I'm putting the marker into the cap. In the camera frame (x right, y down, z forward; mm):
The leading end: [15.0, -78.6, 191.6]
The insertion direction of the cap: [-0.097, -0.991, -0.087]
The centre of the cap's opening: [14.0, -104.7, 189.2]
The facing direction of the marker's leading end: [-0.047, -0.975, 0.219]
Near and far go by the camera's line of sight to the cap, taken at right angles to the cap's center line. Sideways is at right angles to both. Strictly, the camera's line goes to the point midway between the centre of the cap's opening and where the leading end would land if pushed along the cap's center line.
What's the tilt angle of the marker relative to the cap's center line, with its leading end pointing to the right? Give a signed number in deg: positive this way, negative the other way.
1
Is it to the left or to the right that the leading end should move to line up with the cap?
Right
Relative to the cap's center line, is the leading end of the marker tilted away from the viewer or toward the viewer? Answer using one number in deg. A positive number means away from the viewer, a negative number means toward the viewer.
18
